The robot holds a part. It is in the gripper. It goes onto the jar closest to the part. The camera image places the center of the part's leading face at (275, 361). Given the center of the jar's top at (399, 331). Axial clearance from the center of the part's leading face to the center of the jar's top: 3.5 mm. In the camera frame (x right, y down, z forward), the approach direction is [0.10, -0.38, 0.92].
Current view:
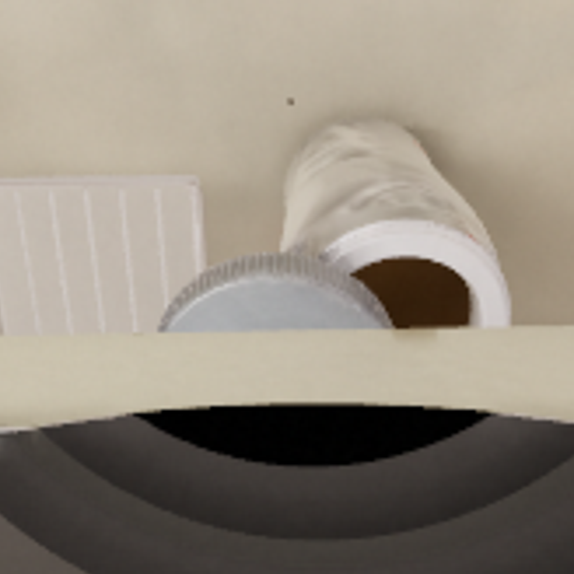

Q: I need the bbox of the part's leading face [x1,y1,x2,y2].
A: [155, 251, 397, 456]
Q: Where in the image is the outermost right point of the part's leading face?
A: (398, 351)
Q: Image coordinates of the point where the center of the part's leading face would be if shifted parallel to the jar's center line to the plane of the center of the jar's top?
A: (275, 353)
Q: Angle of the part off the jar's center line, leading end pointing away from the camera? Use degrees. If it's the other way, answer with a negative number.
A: -2.9
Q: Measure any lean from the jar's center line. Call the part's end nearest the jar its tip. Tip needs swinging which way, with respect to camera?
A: Away from the camera.
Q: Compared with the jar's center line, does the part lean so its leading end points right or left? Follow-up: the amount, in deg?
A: Left, 0.3 degrees
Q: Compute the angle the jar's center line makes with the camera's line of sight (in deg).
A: 29.0 degrees
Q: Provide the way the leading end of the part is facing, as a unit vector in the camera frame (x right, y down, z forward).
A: [0.09, -0.43, 0.90]
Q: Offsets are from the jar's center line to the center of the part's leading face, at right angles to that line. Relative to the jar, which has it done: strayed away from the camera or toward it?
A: away
